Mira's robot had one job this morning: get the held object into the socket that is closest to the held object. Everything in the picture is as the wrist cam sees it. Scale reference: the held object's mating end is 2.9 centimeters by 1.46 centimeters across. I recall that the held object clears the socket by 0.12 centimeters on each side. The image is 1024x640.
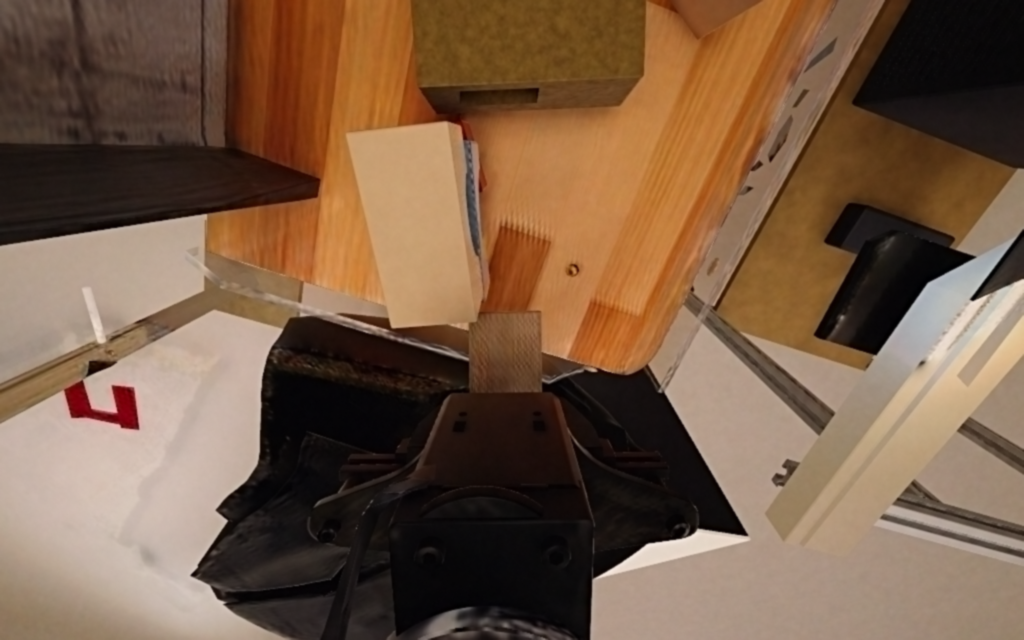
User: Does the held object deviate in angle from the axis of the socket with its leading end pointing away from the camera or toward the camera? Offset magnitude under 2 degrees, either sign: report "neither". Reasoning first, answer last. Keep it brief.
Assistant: If it were straight, the held object would be seen about 101° from end-on
It's seen about 91° from end-on
Its tail end leans 101 - 91 = 10° toward the camera, so its leading end points away from the camera
=> away
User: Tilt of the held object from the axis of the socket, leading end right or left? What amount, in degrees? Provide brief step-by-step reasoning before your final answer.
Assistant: Leading end at (505, 311)
30 mm back along its center line: (506, 383)
If it were straight, that would be at (507, 379)
The difference has a component of 1.5 px left
At about 2.36 px/mm, that's 1.5 / 2.36 = 0.6 mm
Its tail end leans asin(0.6 / 30) = 1° that way, so its leading end points right
=> right, 1 degree
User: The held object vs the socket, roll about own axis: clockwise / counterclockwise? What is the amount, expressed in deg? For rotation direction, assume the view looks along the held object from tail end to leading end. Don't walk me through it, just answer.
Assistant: clockwise, 2 degrees
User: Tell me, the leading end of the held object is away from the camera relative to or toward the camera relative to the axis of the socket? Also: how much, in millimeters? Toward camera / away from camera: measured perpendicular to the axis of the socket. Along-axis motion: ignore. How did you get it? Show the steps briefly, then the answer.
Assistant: Leading end at (505, 311), socket at (497, 97)
Gap along the axis ≈ 83.1 mm
Pushed straight in, it lands at (496, 91)
Its miss has a component of 6.1 px toward the camera
Scale that way ≈ 0.91 px/mm
Offset = 6.1 / 0.91 = 6.7 mm
=> toward, 6.7 mm
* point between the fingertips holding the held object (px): (506, 417)
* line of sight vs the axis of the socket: 73 degrees
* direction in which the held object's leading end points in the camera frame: [-0.02, -1.00, -0.04]
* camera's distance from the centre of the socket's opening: 17.8 cm
